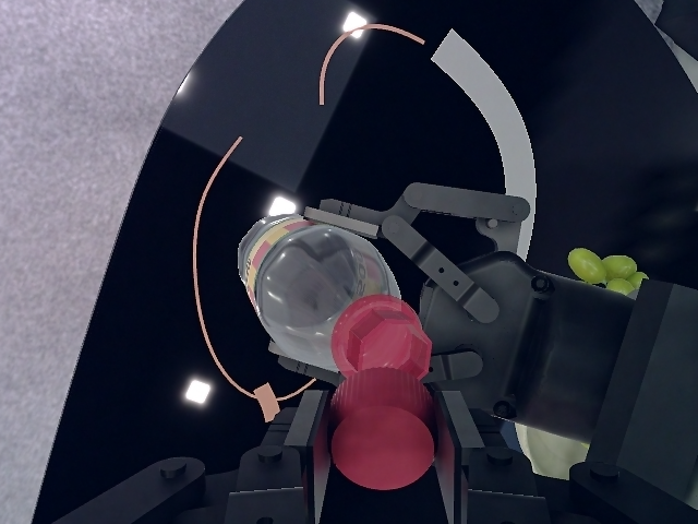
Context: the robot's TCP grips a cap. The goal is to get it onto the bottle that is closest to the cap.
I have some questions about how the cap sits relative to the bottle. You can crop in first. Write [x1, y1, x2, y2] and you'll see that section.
[240, 234, 530, 524]
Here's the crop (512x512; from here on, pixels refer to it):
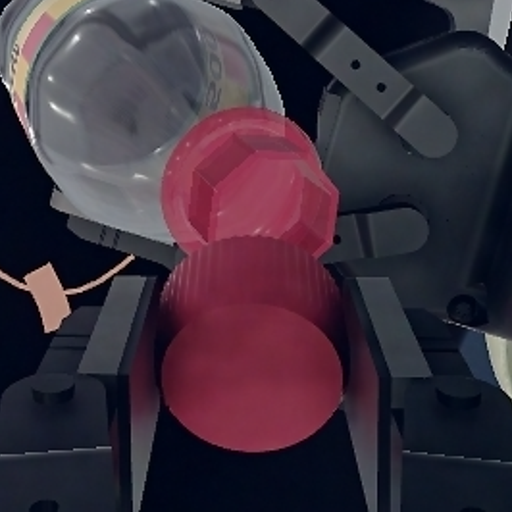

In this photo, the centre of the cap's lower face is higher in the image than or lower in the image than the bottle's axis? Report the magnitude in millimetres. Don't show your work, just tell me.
Lower, 13.4 mm

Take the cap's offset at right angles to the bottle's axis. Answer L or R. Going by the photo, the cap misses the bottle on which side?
L

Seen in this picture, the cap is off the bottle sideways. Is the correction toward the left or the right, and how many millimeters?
Toward the right, 7.3 mm

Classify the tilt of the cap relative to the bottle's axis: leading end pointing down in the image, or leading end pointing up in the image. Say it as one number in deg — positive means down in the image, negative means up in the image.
-12

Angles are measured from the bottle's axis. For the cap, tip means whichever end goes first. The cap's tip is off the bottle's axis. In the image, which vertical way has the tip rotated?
Up

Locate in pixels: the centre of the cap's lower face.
(250, 314)

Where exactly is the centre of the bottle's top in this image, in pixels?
(274, 216)

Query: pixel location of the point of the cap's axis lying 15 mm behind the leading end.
(251, 375)

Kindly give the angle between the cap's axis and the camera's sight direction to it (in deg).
36°

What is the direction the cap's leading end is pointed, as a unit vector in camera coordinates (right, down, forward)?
[0.05, -0.35, 0.94]

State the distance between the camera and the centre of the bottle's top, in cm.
17.0 cm

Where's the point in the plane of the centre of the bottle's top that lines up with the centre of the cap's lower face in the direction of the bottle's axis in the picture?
(234, 295)

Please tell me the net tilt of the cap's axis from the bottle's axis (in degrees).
23°
